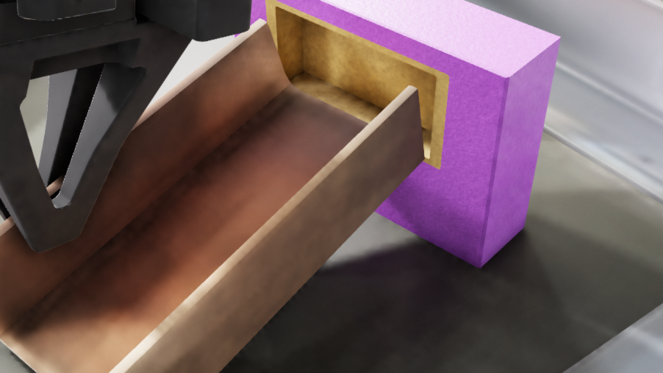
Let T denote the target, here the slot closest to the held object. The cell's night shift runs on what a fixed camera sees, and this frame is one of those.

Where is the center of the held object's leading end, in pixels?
(340, 87)
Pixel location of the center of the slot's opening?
(351, 81)
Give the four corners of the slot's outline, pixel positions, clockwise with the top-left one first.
(275, 5), (436, 76), (429, 159), (279, 85)
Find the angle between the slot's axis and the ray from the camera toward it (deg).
50
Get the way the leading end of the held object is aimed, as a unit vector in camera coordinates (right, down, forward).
[0.62, -0.64, 0.45]
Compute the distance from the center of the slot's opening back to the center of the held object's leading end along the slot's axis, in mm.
6
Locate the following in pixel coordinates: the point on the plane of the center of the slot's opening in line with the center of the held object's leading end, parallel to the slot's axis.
(351, 81)
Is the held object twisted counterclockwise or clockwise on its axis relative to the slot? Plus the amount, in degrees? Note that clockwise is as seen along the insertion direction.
1° counterclockwise
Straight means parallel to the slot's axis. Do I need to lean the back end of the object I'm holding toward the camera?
Yes.
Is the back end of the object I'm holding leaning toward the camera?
No.
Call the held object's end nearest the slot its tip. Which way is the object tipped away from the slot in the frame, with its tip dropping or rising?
rising
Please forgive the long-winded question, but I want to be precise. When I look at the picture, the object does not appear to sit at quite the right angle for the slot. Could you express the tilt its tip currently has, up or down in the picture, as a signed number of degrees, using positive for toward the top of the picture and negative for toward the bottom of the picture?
+8°
